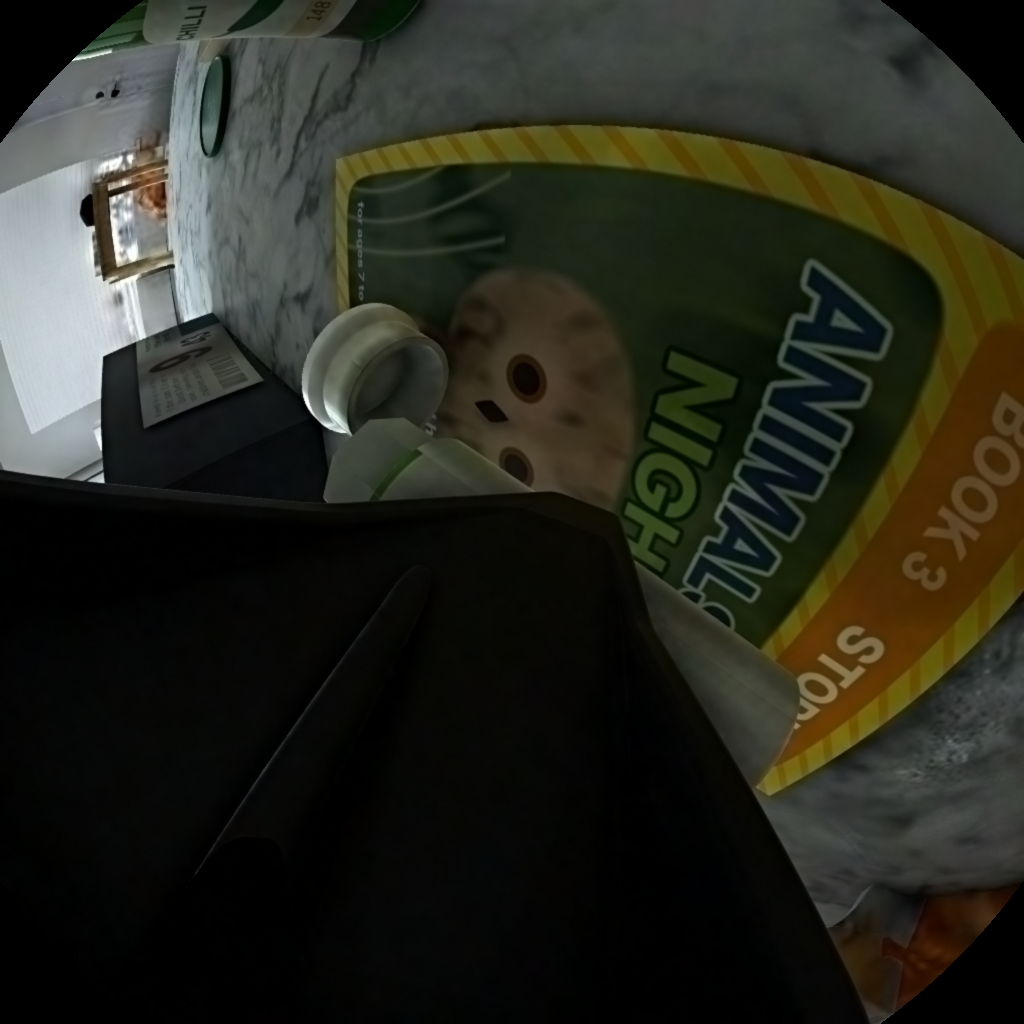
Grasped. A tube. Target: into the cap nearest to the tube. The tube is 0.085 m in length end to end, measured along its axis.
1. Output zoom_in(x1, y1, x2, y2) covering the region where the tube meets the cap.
zoom_in(160, 260, 490, 590)
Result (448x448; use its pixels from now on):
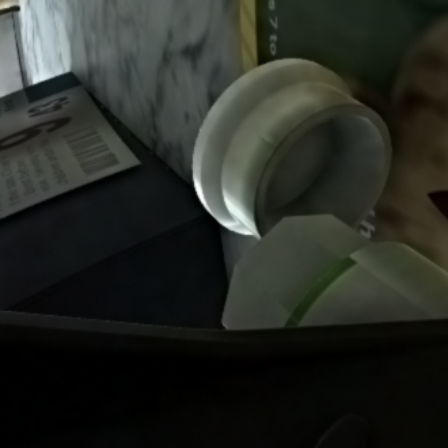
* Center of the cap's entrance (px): (327, 184)
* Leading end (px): (287, 282)
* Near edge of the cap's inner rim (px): (288, 145)
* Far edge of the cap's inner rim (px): (360, 217)
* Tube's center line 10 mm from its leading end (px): (330, 318)
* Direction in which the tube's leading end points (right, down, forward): [-0.77, -0.55, 0.33]
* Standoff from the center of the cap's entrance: 11.2 mm
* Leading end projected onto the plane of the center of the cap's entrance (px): (248, 245)

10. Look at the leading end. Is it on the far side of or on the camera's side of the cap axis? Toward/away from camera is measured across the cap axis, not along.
Camera's side

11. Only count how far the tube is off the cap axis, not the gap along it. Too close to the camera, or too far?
Too close.

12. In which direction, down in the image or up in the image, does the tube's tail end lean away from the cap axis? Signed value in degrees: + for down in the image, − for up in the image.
-2

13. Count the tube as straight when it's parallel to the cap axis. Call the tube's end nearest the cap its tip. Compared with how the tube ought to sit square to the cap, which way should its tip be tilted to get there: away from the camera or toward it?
Away from the camera

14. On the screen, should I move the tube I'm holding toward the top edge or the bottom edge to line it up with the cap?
top

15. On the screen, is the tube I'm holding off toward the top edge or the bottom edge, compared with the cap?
bottom
